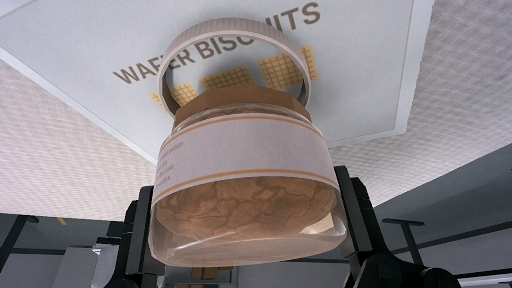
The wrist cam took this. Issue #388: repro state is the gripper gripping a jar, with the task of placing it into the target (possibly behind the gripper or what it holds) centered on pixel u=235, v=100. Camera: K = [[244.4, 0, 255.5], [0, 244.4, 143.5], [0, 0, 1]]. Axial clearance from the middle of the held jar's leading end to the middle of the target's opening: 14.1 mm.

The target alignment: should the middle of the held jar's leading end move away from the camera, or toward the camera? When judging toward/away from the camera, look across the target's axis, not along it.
toward
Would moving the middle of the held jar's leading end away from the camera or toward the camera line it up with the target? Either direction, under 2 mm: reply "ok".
toward
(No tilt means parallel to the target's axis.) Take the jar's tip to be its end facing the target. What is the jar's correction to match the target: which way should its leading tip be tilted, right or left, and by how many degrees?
Right, 4 degrees
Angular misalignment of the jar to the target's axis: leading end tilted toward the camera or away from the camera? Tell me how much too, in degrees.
2 degrees toward
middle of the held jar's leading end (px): (242, 133)
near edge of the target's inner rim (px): (235, 35)
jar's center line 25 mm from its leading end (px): (245, 174)
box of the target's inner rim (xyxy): [161, 37, 305, 140]
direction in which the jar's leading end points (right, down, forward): [-0.09, -0.85, 0.52]
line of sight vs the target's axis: 46 degrees
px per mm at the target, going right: 1.8
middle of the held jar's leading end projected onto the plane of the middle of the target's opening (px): (242, 114)
